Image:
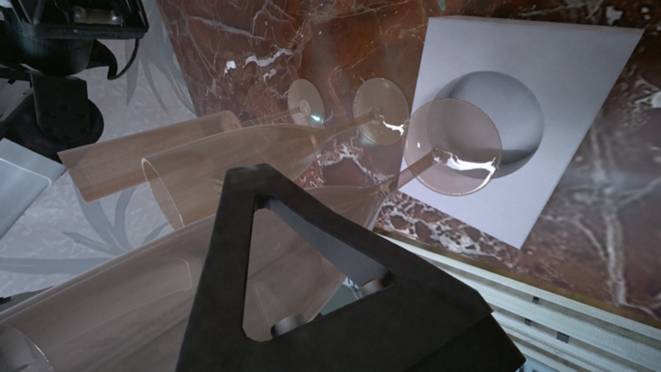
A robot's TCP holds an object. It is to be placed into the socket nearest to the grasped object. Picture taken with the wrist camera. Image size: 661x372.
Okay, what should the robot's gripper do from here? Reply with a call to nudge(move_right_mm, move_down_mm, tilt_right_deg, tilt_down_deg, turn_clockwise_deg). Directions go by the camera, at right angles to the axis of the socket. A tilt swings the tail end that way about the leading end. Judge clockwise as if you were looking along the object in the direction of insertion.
nudge(10.9, -13.4, 1, 1, 0)
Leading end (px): (446, 149)
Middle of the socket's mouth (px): (477, 129)
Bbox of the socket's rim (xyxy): [426, 70, 543, 179]
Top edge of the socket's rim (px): (494, 71)
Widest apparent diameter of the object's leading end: 102 px
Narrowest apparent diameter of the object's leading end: 93 px
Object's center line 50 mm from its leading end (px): (407, 175)
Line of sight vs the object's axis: 31°
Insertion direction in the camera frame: [0.70, -0.39, 0.60]
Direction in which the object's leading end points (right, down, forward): [0.70, -0.38, 0.60]
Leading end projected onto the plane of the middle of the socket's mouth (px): (456, 142)
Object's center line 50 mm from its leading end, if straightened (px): (407, 176)
